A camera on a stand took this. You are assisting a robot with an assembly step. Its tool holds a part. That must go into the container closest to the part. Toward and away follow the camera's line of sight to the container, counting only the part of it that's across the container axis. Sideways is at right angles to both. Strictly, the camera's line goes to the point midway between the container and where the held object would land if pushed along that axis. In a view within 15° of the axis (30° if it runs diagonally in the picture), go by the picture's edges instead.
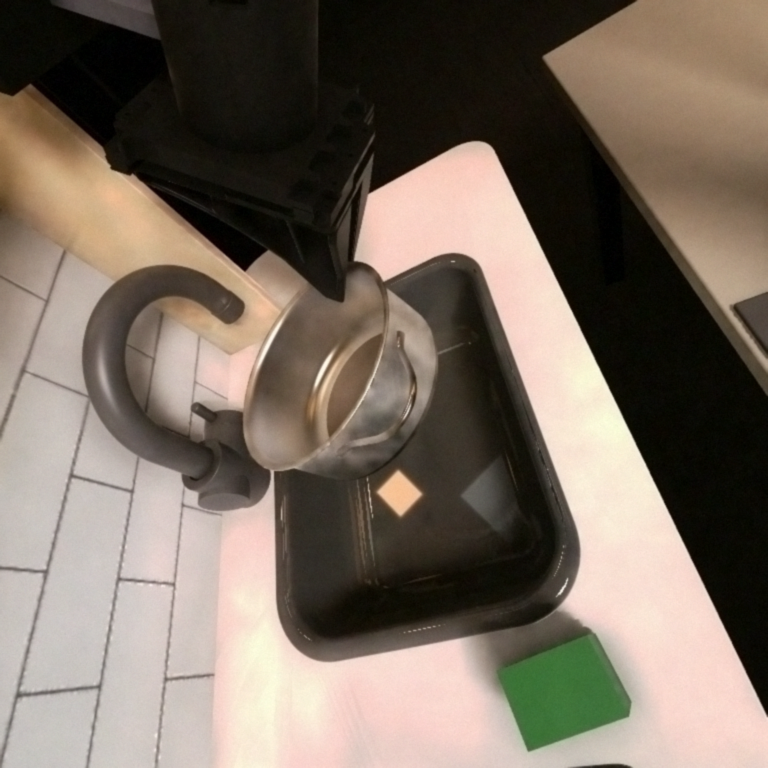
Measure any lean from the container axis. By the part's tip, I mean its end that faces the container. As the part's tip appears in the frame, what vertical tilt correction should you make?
Tip tilted down

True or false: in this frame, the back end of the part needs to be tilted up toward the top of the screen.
True

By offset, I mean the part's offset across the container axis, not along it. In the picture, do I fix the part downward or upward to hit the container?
Fix it downward in the picture.

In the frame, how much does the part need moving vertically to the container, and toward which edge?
11 mm, toward the bottom edge

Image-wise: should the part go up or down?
Down

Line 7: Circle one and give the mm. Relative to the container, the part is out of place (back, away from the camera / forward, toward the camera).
Back, away from the camera, 10 mm

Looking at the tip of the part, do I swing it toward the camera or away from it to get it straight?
Away
